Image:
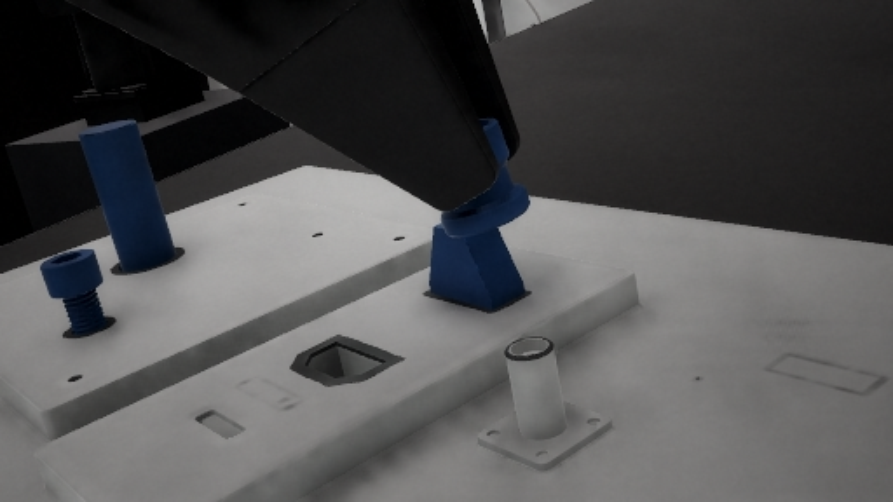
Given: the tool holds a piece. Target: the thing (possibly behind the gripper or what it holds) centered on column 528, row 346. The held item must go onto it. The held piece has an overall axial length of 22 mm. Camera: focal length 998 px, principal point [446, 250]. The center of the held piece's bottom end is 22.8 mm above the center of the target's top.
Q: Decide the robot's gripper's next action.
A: Tilt the piece's rear end 9.7 deg right and 2.7 deg closer to the camera, pivoting on its leading end. Move the piece 2.8 mm right and 1.9 mm closer to the camera. Then push it straight on.

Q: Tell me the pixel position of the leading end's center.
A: [488, 219]

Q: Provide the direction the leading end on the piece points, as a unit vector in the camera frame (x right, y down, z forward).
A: [0.35, 0.90, 0.26]

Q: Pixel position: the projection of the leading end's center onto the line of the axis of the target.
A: [506, 220]

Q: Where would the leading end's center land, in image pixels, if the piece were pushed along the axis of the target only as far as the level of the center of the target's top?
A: [511, 345]
